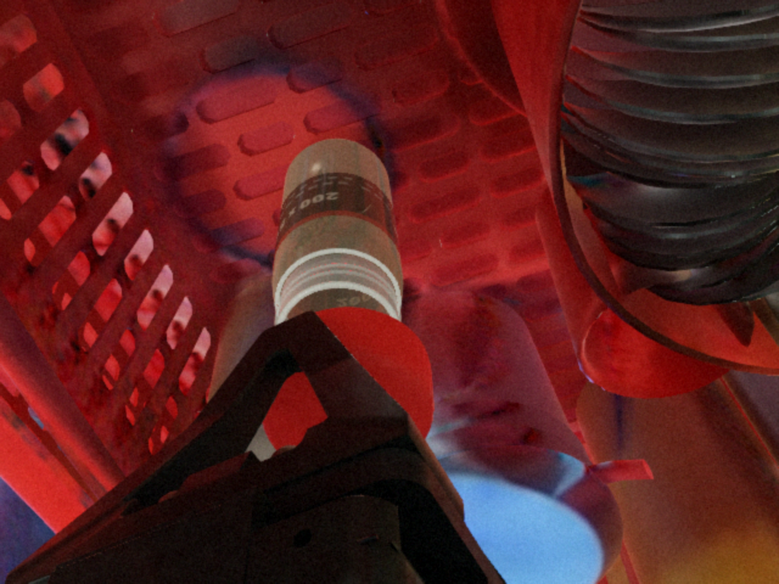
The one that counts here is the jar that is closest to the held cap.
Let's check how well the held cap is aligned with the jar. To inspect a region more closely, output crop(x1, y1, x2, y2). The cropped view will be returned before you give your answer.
crop(210, 220, 450, 460)
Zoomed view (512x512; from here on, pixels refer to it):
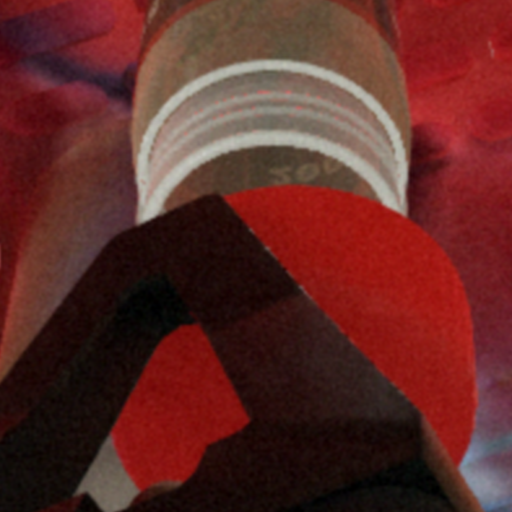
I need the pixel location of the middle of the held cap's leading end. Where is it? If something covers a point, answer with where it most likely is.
[293, 331]
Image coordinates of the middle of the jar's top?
[273, 246]
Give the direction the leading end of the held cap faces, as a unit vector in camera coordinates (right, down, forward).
[-0.04, -0.55, 0.84]
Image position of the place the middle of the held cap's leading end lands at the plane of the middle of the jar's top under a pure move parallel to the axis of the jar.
[291, 245]
